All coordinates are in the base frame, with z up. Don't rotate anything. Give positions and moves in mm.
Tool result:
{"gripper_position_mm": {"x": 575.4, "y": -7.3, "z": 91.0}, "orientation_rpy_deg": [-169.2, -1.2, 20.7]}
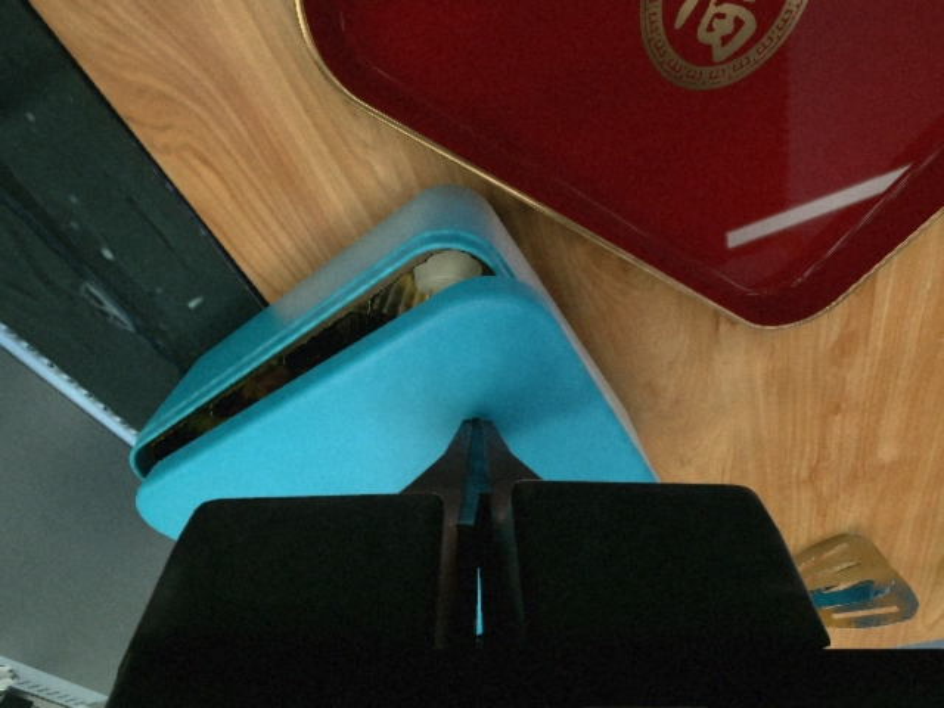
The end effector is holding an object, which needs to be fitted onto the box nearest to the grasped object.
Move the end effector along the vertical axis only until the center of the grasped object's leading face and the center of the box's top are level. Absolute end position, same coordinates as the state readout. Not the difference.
{"x": 575.4, "y": -7.3, "z": 85.9}

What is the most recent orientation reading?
[-169.2, -1.2, 20.7]
